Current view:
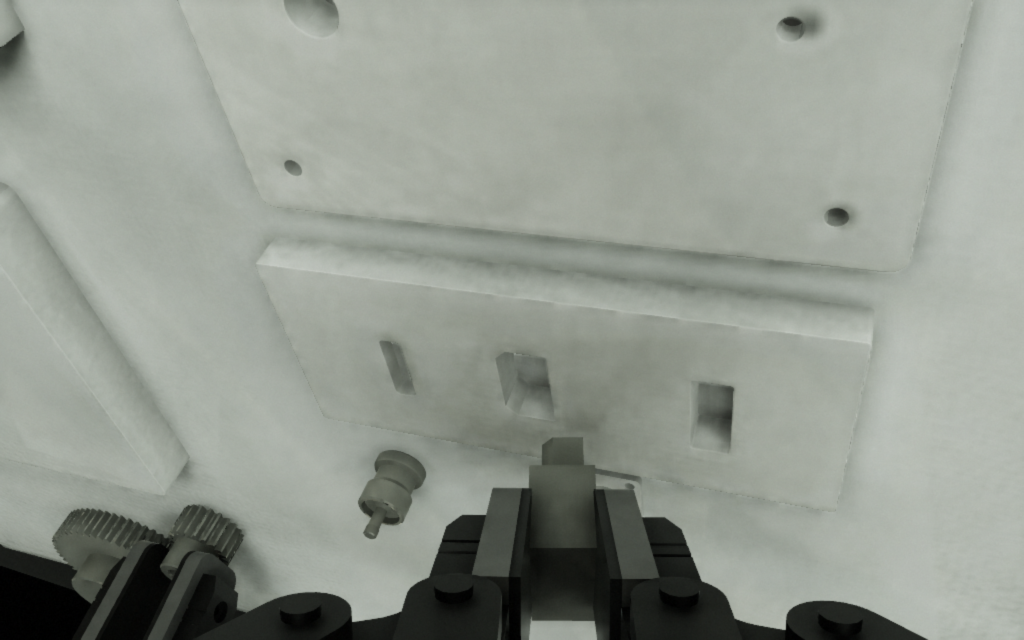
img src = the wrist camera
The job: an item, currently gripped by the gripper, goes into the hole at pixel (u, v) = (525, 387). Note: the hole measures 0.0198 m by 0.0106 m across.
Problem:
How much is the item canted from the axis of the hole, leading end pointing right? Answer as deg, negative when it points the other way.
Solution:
-13

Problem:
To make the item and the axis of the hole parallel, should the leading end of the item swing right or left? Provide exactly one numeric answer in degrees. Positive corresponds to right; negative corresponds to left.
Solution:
13

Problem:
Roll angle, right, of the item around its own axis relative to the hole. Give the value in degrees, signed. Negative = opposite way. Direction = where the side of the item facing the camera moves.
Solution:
3

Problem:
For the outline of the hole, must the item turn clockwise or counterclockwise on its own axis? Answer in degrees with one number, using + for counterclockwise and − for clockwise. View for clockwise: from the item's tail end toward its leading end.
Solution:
3

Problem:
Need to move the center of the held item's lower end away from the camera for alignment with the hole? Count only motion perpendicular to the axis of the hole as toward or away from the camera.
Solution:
No

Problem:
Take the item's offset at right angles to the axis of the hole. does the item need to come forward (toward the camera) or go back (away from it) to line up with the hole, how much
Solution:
forward, 2.2 mm

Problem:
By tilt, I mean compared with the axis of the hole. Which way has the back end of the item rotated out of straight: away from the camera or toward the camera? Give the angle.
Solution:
Toward the camera, 12°

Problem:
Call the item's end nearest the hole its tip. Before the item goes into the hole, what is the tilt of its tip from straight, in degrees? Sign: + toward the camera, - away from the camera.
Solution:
-12°

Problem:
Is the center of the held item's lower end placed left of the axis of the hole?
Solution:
No

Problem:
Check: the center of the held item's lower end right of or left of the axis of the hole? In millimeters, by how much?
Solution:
12.4 mm right
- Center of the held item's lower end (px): (563, 467)
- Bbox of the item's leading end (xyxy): [542, 437, 583, 495]
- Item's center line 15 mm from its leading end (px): (563, 530)
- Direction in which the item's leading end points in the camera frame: [0.04, -0.63, 0.77]
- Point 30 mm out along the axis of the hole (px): (475, 513)
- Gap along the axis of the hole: 13.1 mm
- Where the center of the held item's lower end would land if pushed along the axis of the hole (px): (580, 414)
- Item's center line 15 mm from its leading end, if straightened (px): (541, 533)
